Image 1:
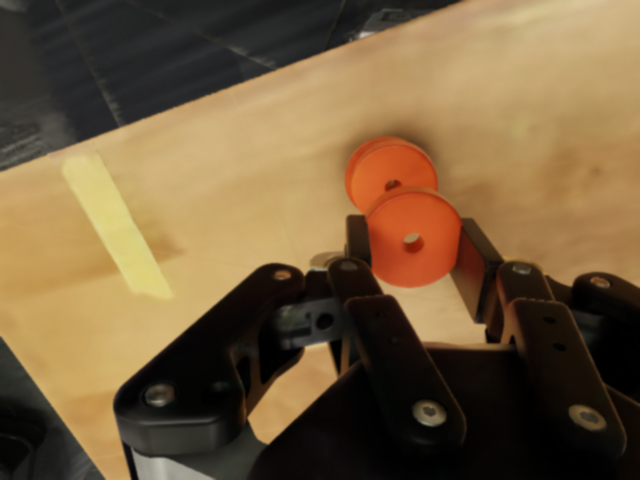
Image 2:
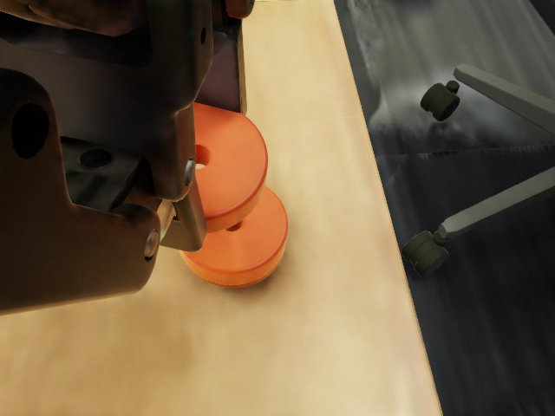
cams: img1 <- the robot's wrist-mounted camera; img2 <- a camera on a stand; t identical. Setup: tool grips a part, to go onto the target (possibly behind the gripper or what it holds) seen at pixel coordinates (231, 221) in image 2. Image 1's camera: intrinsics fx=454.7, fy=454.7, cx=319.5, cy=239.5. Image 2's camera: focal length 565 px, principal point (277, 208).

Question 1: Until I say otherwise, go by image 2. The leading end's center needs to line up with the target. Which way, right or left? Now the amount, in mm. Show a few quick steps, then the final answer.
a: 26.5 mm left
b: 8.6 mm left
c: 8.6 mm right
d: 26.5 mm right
Leading end at (199, 175), target at (231, 221)
Gap along the axis ≈ 30.3 mm
Pushed straight on, it lands at (205, 229)
Its miss has a component of 26.8 px left
Scale that way ≈ 3.1 px/mm
Offset = 26.8 / 3.1 = 8.6 mm
So: c
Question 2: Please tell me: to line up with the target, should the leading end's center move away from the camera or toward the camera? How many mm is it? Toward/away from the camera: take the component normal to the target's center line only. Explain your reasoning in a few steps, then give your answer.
Image 2: leading end at (199, 175), target at (231, 221)
Image 1: leading end at (408, 232), target at (394, 187)
Let g be the gap along the axis, d the offset away from image 2's camera, and s the offset to the right in image 2
s ≈ -8.6 mm
In image 2 it looks 13.2 mm out along the axis: 0.51 g + 0.86 d + 0.04 s = 13.2
In image 1 it looks 3.8 mm across the axis (right is positive): -0.98 d - 0.18 s = 3.8
Solving: g = 30.4 mm, d = -2.3 mm
So: Away, 2.3 mm
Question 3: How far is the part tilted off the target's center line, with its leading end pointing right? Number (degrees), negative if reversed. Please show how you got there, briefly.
Leading end at (199, 175)
10 mm back along its center line: (197, 155)
If it were straight, that would be at (196, 152)
The difference has a component of 0.9 px right
At about 3.86 px/mm, that's 0.9 / 3.86 = 0.2 mm
Its back end leans asin(0.2 / 10) = 1° that way, so its leading end points left
So: -1
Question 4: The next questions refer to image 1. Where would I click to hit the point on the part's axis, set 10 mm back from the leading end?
(412, 242)
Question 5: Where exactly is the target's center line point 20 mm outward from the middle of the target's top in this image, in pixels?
(395, 203)
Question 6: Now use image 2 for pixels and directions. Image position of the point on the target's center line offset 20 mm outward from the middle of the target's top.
(230, 186)
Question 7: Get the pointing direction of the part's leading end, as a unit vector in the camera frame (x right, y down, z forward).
[-0.09, 0.45, 0.89]
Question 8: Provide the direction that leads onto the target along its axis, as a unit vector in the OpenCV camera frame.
[-0.05, 0.53, 0.84]
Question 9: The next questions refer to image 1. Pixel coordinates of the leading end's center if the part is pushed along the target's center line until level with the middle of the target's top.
(404, 204)
